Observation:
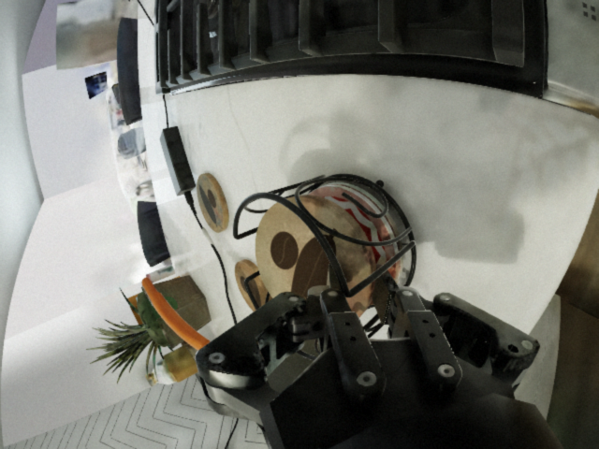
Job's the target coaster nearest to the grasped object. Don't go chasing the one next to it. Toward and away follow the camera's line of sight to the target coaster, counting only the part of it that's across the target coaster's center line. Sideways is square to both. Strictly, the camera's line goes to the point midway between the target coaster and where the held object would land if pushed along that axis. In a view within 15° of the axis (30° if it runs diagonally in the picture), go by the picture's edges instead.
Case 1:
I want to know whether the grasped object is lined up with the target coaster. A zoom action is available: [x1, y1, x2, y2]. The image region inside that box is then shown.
[180, 110, 440, 370]
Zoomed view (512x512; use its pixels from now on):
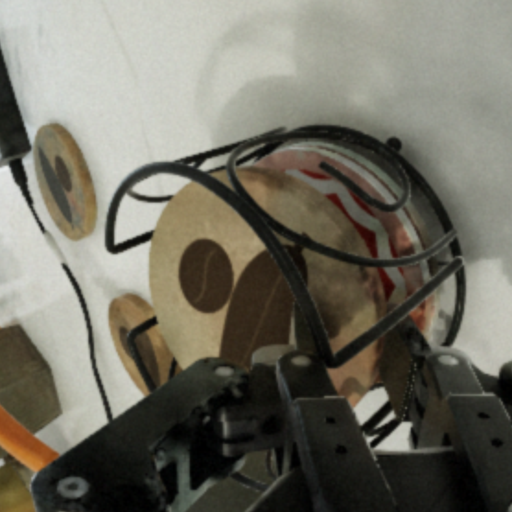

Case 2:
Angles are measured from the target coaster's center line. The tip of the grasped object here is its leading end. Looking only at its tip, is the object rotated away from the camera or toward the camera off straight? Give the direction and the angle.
Away from the camera, 13°

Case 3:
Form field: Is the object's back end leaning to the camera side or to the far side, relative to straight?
The back end leans 13° to the camera side.

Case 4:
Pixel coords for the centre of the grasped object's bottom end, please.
(261, 302)

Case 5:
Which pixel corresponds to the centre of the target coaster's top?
(313, 275)

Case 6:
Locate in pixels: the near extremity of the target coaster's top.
(402, 222)

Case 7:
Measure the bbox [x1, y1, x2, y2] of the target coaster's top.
[227, 149, 426, 386]

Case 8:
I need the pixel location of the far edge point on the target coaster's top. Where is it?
(250, 312)

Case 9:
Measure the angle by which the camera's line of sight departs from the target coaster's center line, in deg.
48

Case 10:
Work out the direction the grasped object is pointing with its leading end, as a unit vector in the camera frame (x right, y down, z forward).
[0.62, -0.22, 0.76]

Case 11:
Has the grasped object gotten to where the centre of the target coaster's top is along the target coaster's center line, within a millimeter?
No

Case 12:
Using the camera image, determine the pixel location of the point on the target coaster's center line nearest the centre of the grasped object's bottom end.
(262, 305)

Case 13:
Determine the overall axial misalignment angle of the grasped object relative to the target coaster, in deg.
13
